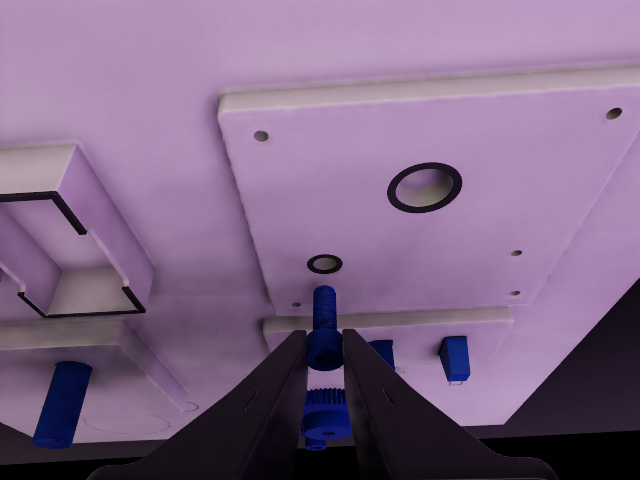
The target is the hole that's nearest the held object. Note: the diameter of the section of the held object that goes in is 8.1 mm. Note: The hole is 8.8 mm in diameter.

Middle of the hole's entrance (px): (324, 264)
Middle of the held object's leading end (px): (324, 292)
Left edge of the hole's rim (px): (312, 265)
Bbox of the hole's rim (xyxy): [312, 257, 336, 271]
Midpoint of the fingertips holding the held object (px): (328, 337)
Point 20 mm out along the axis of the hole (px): (326, 313)
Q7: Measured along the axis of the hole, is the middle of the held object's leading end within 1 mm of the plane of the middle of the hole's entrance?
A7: No
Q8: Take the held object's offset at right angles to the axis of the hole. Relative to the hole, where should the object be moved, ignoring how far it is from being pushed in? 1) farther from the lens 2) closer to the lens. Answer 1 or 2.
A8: 2
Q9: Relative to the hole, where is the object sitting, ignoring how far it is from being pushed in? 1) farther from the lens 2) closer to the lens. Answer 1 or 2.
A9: 1
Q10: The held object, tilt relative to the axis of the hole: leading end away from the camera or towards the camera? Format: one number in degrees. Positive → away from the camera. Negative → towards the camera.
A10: 12
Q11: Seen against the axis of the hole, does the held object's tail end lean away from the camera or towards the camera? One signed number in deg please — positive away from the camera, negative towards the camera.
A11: -12
